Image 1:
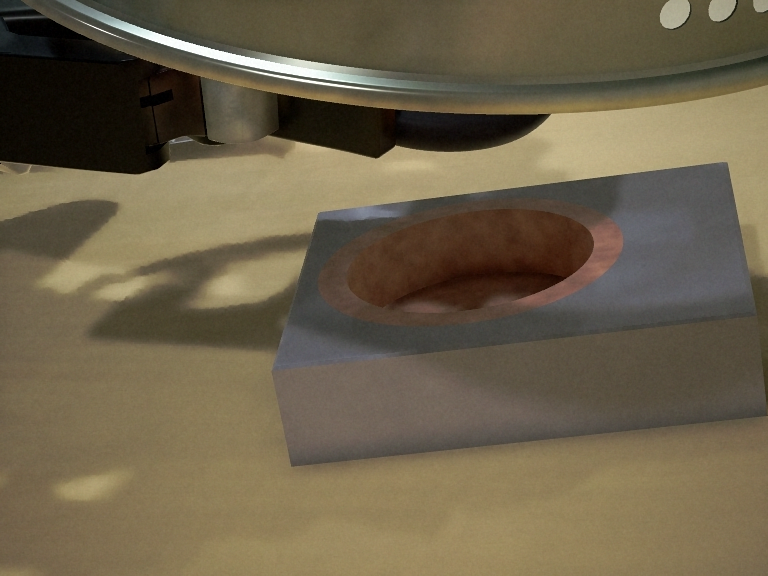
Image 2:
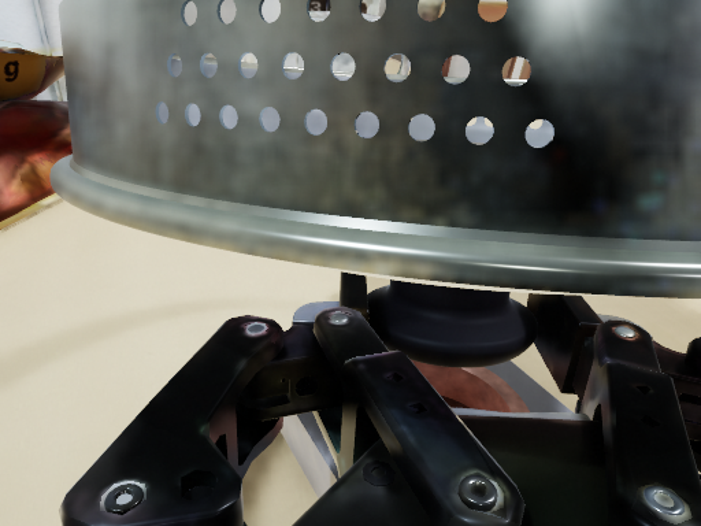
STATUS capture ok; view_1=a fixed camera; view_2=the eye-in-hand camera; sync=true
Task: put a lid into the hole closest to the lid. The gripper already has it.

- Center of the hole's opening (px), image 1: (469,258)
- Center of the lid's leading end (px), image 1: (438,108)
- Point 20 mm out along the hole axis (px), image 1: (456,178)
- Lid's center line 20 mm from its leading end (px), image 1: (443,26)
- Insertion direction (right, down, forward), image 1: [0.16, 0.90, 0.39]
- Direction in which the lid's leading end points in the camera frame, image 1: [-0.04, 0.85, 0.52]
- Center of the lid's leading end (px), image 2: (444,336)
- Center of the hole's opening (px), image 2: (432,414)
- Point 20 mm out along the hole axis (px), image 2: (439,371)
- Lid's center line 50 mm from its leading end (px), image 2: (459,176)
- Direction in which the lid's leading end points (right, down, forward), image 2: [-0.04, 0.96, 0.28]
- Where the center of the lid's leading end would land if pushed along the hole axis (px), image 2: (430,419)
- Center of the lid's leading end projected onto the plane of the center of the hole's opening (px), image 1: (463,255)
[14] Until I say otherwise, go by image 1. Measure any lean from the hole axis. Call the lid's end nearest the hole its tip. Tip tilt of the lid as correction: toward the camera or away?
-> As correction, the tip should be tilted 8° toward the camera.
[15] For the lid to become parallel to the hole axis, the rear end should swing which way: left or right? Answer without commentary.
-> Left
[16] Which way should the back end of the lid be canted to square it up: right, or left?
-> It should be canted left.
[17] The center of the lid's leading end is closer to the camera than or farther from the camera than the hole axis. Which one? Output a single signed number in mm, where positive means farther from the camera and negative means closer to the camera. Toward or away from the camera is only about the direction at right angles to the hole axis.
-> 2.1
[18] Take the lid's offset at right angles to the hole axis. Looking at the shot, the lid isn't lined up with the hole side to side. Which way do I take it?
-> Right
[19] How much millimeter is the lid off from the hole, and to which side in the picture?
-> 1.3 mm to the left
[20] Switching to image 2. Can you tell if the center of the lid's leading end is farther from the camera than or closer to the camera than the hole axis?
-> Closer
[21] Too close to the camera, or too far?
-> Too close.
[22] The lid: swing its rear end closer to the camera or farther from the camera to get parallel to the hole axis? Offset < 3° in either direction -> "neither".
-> Closer
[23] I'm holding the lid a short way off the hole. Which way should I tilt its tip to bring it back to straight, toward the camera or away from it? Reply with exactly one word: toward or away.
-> away
